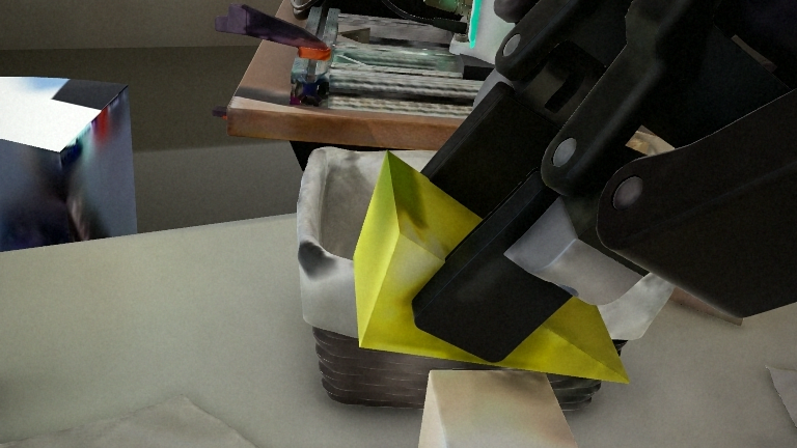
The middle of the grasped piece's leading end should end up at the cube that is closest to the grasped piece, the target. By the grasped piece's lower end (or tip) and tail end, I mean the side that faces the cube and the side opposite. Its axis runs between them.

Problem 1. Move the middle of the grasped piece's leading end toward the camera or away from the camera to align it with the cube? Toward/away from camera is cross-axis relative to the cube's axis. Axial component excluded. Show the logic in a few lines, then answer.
Lower end at (487, 318), cube at (501, 409)
Gap along the axis ≈ 16.8 mm
Pushed straight on, it lands at (476, 378)
Its miss has a component of 24.3 px away from the camera
Scale that way ≈ 2.76 px/mm
Offset = 24.3 / 2.76 = 8.8 mm
Final answer: Toward

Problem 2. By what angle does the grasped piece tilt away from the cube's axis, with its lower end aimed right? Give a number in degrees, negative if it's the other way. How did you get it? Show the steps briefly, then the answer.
Lower end at (487, 318)
10 mm back along its center line: (502, 285)
If it were straight, that would be at (494, 280)
The difference has a component of 9.5 px right
At about 4.66 px/mm, that's 9.5 / 4.66 = 2.0 mm
Its tail end leans asin(2.0 / 10) = 12° that way, so its lower end points left
Final answer: -12

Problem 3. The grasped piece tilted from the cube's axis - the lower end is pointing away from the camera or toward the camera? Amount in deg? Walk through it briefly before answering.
Lower end at (487, 318)
10 mm back along its center line: (502, 285)
If it were straight, that would be at (494, 280)
The difference has a component of 2.1 px toward the camera
At about 2.31 px/mm, that's 2.1 / 2.31 = 0.9 mm
Its tail end leans asin(0.9 / 10) = 5° that way, so its lower end points away from the camera
Final answer: Away, 5°

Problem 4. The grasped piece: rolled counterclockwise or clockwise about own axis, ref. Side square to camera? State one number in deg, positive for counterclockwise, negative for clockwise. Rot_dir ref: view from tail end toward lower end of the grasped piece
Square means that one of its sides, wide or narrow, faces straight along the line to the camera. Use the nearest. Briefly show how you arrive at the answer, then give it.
Across its lower end, its midline runs from (355, 298) to (607, 336)
Square to the camera, that would run from (367, 260) to (613, 379)
So it's rolled about 27° counterclockwise
Final answer: +27

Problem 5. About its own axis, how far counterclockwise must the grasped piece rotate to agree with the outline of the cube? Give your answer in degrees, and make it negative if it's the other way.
0

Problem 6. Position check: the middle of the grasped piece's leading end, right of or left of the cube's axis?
Left
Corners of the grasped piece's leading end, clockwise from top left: (352, 256), (589, 294), (628, 384), (359, 348)
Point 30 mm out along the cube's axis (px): (524, 294)
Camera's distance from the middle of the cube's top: 17.6 cm
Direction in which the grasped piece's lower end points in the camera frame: [-0.27, 0.79, 0.55]
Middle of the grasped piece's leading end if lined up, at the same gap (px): (514, 347)
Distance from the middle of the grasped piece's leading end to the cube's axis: 11.2 mm
